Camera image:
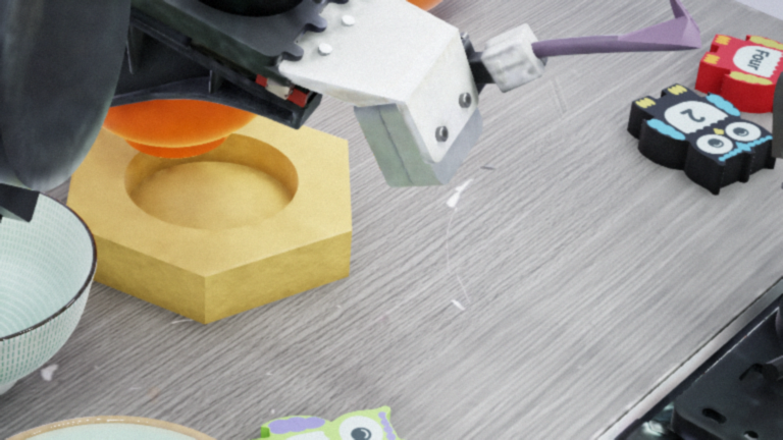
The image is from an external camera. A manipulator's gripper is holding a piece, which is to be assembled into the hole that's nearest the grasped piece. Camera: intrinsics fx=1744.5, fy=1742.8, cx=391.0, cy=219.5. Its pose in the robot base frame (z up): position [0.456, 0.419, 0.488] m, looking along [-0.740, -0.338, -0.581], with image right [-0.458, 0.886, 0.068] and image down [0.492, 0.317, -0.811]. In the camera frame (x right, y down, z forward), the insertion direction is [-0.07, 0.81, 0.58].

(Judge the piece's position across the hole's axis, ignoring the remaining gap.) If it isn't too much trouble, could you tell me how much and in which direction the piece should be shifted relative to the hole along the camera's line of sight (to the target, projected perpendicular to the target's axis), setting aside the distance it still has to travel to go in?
10.6 mm toward the camera
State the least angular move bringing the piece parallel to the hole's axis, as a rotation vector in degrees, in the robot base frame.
[0, -2, 0]
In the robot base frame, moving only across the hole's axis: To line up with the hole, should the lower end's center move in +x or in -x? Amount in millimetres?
+x, 0.2 mm
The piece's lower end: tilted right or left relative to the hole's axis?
Right
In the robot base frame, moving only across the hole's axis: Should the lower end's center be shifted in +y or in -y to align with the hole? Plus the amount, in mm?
+y, 19.6 mm
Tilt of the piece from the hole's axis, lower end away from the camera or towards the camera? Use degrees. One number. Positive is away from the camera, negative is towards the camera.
1.7
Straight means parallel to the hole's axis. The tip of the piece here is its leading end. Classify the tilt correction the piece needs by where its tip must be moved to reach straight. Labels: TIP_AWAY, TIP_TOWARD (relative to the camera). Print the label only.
TIP_TOWARD
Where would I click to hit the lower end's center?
(176, 127)
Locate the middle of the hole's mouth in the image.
(211, 178)
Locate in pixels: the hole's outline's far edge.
(211, 131)
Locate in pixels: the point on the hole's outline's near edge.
(212, 229)
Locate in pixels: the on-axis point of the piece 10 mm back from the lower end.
(175, 109)
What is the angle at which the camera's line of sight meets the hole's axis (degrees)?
55.6°
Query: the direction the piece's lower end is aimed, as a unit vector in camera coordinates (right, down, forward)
[-0.04, 0.79, 0.61]
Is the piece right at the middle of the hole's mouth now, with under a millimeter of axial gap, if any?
No
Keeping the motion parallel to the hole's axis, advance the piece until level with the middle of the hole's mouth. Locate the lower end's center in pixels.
(176, 165)
